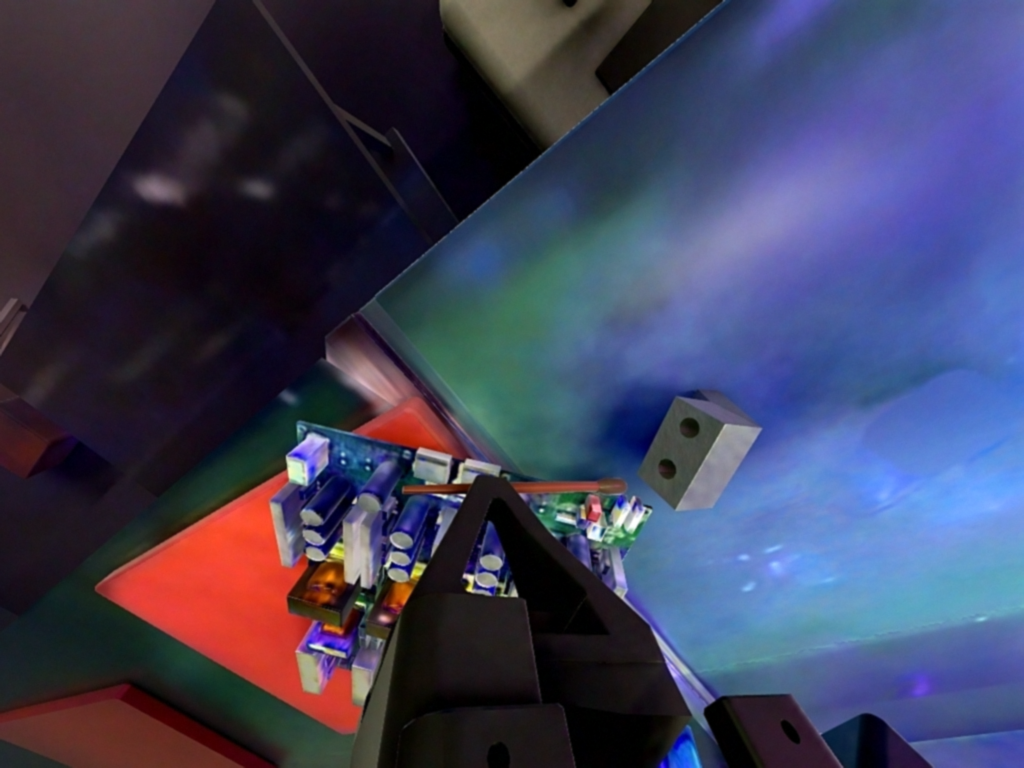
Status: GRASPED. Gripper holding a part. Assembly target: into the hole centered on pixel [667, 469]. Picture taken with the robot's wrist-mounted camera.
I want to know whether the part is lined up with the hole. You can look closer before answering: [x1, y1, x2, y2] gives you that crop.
[580, 400, 710, 530]
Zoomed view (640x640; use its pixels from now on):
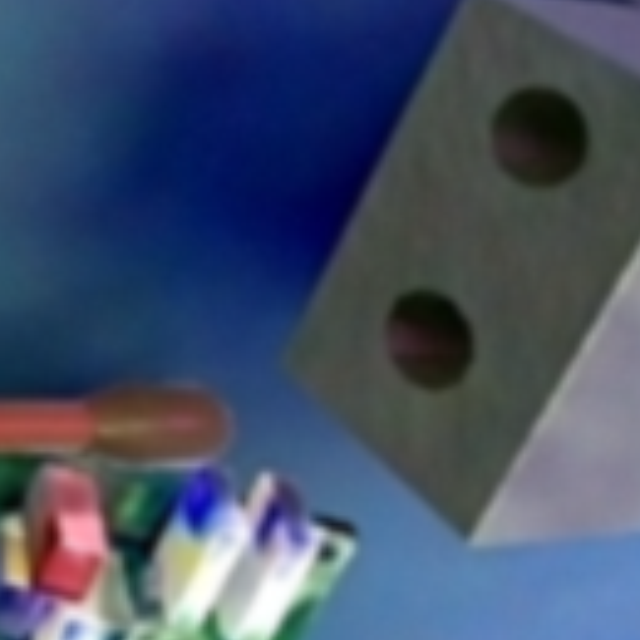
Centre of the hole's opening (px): (428, 339)
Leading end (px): (216, 424)
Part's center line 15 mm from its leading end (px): (115, 425)
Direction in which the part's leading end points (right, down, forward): [0.89, 0.13, 0.44]
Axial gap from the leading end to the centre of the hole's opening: 32.4 mm
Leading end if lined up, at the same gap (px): (236, 338)
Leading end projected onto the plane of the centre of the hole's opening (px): (408, 418)

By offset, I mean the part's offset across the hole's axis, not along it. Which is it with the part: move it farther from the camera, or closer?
Move it closer to the camera, 4.3 mm.

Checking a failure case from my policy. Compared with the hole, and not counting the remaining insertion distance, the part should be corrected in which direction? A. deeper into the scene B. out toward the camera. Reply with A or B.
B

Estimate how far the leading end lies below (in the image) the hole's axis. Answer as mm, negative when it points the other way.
9.2

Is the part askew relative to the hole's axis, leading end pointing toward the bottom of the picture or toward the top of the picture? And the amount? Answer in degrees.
0°
